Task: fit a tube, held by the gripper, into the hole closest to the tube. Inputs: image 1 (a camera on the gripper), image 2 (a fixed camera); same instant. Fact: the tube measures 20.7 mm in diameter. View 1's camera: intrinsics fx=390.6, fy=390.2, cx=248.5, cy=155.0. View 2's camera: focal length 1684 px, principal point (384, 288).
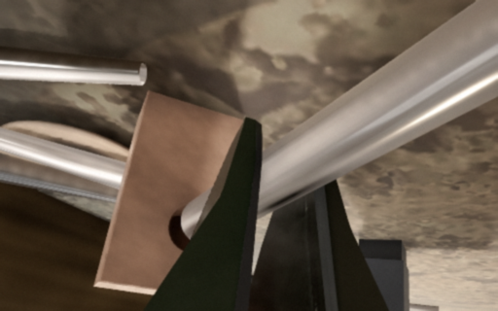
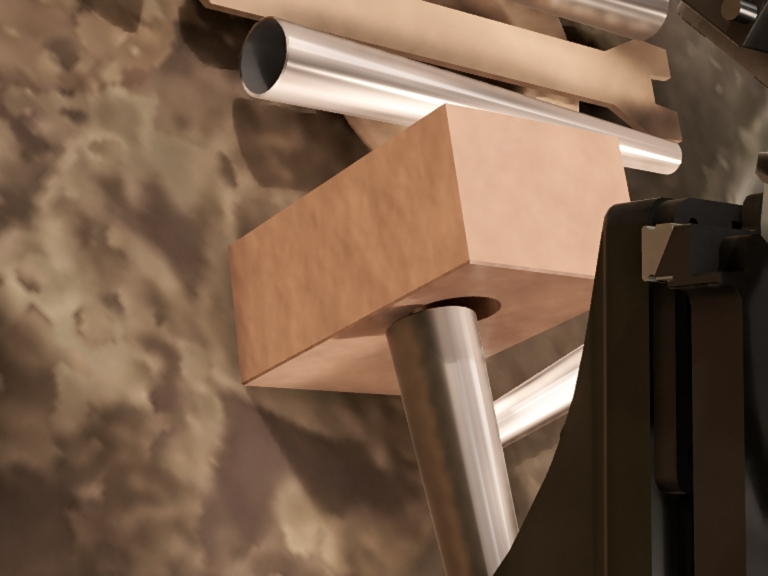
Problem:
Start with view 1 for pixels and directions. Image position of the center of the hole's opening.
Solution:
(192, 228)

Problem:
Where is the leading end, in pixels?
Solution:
(203, 220)

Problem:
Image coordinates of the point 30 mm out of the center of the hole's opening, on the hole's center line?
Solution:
(213, 214)

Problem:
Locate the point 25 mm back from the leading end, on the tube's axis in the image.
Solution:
(218, 211)

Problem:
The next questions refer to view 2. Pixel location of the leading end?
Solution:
(430, 322)

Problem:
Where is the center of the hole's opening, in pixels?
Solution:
(454, 312)

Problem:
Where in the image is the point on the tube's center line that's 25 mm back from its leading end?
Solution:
(454, 428)

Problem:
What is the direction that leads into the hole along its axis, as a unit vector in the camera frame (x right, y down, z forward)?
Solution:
[-0.13, -0.94, 0.31]

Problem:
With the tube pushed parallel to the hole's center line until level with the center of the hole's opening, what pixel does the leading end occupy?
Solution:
(429, 316)

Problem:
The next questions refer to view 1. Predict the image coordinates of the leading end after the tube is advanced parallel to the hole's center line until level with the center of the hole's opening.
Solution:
(202, 221)

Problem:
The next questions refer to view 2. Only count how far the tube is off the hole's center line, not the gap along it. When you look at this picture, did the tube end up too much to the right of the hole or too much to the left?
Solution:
left

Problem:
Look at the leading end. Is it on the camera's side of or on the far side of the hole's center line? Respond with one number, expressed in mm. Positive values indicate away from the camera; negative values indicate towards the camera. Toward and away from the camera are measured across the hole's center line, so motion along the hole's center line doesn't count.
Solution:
0.3

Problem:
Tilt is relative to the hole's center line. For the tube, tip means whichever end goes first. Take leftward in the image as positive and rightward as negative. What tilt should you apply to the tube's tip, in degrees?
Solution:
-4°

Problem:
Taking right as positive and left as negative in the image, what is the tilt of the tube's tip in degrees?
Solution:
-4°

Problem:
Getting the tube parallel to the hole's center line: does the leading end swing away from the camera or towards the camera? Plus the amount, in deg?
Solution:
1 deg towards

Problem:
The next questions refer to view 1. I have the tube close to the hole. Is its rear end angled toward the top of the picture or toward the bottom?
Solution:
Bottom

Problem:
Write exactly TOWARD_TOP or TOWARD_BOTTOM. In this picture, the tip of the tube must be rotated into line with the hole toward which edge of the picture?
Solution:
TOWARD_BOTTOM
